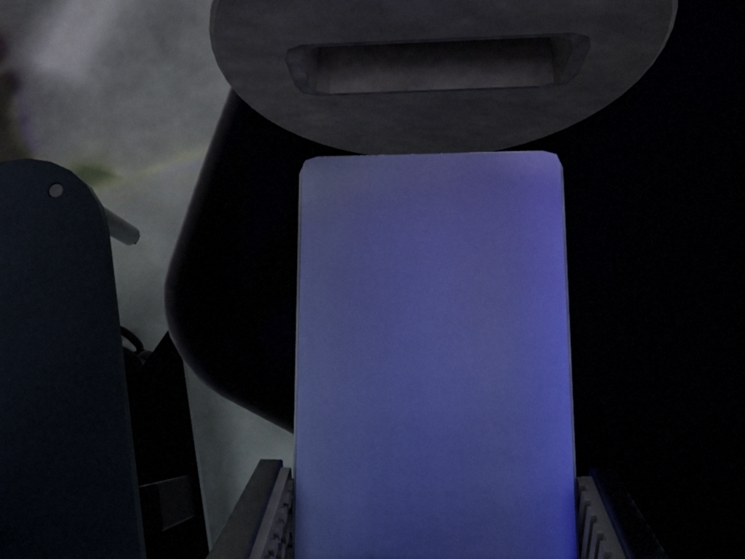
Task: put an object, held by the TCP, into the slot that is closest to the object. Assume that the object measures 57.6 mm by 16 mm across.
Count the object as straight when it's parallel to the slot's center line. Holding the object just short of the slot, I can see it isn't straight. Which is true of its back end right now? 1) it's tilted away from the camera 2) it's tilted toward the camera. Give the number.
1

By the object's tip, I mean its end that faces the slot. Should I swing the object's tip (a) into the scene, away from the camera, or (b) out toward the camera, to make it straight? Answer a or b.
a

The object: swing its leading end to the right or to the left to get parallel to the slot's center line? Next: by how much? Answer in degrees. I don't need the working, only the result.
0 degrees

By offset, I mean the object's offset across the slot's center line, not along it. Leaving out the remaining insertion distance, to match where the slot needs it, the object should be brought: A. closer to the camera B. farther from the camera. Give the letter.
A

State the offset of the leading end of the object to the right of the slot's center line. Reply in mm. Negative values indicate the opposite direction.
-2

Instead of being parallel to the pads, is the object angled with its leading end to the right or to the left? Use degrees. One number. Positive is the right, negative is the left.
-1

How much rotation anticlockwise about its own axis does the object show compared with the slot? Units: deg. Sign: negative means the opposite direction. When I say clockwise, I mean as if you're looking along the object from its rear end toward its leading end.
0

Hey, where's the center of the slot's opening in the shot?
(434, 67)

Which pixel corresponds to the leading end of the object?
(428, 159)

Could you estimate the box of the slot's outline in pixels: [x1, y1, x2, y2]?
[296, 35, 579, 94]

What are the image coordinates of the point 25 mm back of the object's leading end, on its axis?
(429, 268)

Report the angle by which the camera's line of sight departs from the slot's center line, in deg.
57

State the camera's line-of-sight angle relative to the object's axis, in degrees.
71

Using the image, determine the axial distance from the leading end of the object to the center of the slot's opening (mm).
22

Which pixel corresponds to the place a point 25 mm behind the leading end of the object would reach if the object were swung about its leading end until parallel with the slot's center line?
(430, 266)

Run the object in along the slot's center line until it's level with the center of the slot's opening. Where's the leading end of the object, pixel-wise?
(426, 73)
